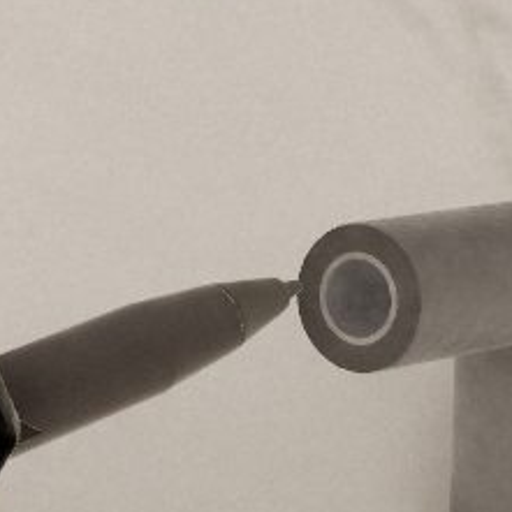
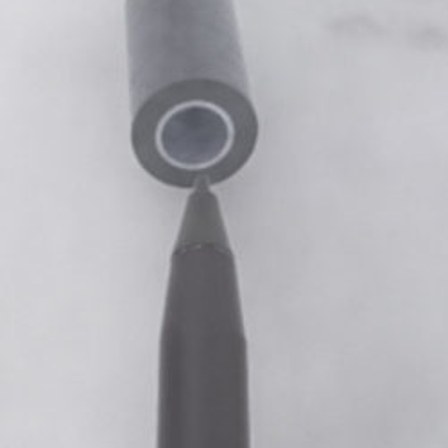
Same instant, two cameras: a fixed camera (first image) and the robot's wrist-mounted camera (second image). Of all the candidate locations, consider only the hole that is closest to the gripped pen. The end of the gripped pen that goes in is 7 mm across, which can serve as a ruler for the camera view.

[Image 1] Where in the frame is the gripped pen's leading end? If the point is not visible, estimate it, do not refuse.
(301, 284)
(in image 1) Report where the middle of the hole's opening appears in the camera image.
(358, 298)
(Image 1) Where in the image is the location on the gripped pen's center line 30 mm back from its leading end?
(82, 375)
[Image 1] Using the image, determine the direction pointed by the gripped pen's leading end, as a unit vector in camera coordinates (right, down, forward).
[0.68, -0.27, 0.68]
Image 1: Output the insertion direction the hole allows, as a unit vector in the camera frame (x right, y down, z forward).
[0.57, -0.08, 0.82]
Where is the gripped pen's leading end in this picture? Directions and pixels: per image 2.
(202, 175)
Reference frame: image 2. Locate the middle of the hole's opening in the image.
(194, 136)
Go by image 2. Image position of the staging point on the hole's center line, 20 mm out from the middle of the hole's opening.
(207, 242)
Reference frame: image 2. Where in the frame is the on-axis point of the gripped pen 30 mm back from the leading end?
(203, 419)
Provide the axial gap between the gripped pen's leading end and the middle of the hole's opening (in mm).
11.8 mm
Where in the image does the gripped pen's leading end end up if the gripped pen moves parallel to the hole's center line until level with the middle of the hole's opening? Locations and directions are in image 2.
(194, 115)
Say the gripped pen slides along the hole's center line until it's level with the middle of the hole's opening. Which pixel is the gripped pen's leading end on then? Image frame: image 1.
(367, 273)
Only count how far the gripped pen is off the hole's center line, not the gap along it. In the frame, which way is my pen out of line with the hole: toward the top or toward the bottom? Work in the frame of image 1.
top
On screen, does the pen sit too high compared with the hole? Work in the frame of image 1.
Yes
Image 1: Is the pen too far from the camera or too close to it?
Too close to the camera, by 1.6 mm.
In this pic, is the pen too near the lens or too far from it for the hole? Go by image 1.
Too near
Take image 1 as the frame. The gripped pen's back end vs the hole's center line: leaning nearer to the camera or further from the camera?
Further
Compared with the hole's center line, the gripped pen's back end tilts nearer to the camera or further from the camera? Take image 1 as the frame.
Further
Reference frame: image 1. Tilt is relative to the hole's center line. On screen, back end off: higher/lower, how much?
Lower, 10°
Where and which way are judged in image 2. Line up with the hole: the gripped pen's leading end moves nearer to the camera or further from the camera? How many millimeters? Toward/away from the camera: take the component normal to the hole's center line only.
Further, 2.8 mm
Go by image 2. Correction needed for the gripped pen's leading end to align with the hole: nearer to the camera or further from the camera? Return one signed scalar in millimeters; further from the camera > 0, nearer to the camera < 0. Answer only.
2.8
